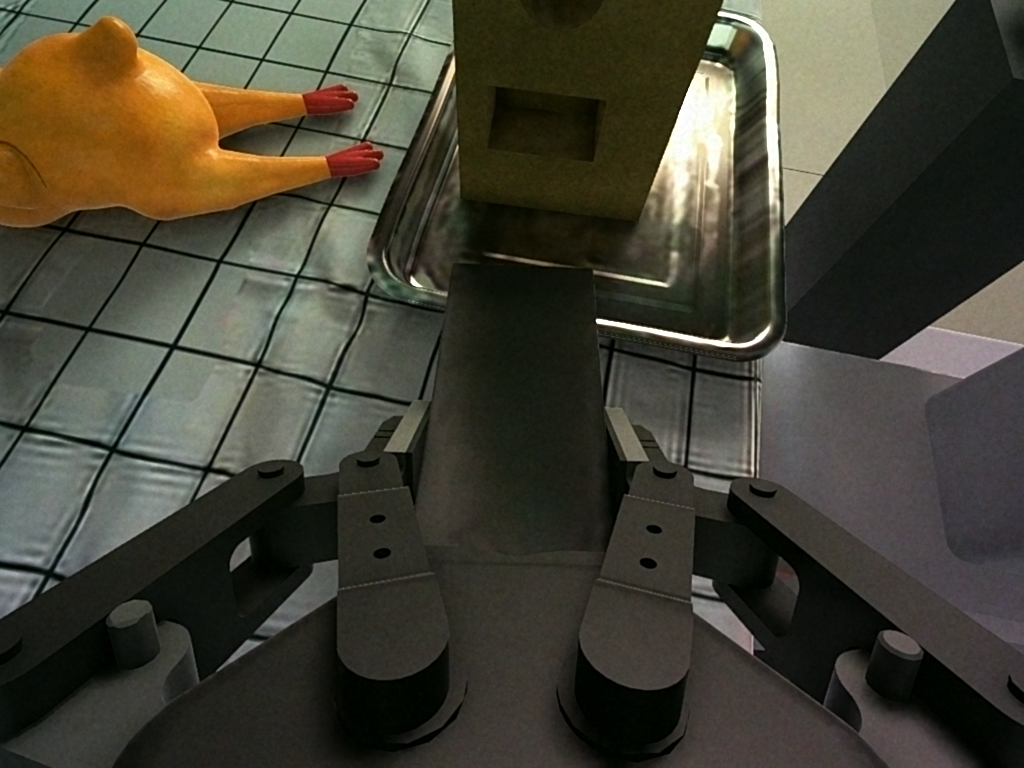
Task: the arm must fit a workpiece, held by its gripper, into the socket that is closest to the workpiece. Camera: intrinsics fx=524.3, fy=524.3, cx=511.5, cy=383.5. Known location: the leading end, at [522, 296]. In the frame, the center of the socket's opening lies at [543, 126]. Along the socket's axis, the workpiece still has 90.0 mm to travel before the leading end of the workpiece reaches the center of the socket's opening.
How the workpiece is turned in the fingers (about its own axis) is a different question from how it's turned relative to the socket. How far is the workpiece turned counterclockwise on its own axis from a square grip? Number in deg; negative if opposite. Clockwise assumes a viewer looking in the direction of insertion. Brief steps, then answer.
Across its leading end, its midline runs from [455, 294] to [589, 298]
Square in the fingers, that would run from [455, 293] to [589, 299]
So it's rolled about 0°
=> 0
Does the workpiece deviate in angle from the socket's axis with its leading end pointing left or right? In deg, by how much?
3 deg left
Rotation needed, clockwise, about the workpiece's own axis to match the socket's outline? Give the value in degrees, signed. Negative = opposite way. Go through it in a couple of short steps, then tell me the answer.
Across its leading end, its midline runs from [455, 294] to [589, 298]
Matched to the socket, that would run from [455, 291] to [588, 301]
So it's rolled about 3° counterclockwise
=> 3
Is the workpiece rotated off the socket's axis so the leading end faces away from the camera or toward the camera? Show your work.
If it were straight, the workpiece would be seen about 55° from end-on
It's seen about 42° from end-on
Its rear end leans 55 - 42 = 13° toward the camera, so its leading end points away from the camera
=> Away
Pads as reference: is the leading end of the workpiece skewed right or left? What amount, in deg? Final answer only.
0 deg
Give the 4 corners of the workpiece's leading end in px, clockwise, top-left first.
[452, 260], [594, 265], [584, 328], [457, 323]
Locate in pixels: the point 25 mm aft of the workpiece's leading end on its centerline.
[520, 347]
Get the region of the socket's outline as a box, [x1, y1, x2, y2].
[486, 85, 608, 162]
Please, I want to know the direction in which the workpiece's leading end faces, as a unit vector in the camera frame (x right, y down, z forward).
[0.04, -0.78, 0.63]
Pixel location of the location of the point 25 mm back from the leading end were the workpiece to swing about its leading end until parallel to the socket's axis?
[514, 356]
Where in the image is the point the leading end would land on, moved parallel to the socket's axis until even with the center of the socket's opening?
[543, 126]
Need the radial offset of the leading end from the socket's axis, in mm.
0.2
